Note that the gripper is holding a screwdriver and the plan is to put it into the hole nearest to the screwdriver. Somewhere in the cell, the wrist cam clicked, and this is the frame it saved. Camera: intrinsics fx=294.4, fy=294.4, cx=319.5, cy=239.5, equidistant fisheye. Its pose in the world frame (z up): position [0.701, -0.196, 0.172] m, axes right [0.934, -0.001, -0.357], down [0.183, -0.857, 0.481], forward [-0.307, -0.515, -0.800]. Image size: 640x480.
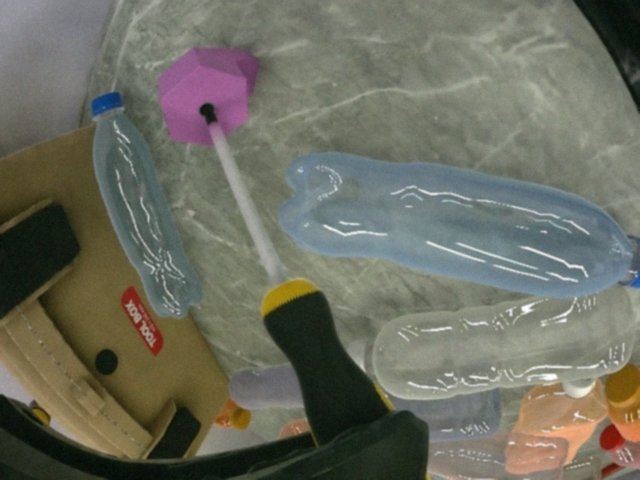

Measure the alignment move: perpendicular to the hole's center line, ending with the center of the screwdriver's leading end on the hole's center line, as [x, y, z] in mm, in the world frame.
[0.0, 1.6, 1.2]

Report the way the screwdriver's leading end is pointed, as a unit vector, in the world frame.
[-0.68, 0.52, -0.52]

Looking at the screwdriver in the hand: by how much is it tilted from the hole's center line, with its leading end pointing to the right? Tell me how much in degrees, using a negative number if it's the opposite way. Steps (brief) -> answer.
Leading end at (208, 112)
50 mm back along its center line: (236, 182)
If it were straight, that would be at (233, 176)
The difference has a component of 1.0 px to the right
At about 2.51 px/mm, that's 1.0 / 2.51 = 0.4 mm
Its back end leans asin(0.4 / 50) = 0° that way
So: 0

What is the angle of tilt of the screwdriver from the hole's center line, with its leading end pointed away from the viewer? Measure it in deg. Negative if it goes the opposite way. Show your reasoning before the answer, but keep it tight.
If it were straight, the screwdriver would be seen about 32° from end-on
It's seen about 38° from end-on
Its back end leans 38 - 32 = 6° away from the viewer, so its leading end points toward the viewer
So: -6

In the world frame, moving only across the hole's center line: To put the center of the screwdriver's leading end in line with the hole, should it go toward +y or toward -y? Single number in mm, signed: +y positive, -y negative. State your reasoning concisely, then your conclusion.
Move to the right ≈ -0.4 mm, along [0.71, 0.25, -0.66]
Move away from the viewer ≈ -2.0 mm, along [-0.16, -0.86, -0.49]
y: -0.4 × 0.25 + -2.0 × -0.86 = 1.6 mm
So: +1.6

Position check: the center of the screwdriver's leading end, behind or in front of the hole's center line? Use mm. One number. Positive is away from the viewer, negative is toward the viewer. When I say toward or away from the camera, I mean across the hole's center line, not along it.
+2.0

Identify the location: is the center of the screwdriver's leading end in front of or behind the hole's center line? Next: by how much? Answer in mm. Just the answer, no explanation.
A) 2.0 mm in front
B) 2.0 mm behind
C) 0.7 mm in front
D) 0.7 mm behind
B
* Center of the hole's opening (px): (206, 109)
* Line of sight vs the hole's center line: 32 deg
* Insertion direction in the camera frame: [-0.44, -0.78, 0.44]
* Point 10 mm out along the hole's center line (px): (210, 119)
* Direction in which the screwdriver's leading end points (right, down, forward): [-0.45, -0.82, 0.35]
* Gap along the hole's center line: 0.1 mm
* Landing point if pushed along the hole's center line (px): (208, 112)
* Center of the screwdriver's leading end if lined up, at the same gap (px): (206, 109)
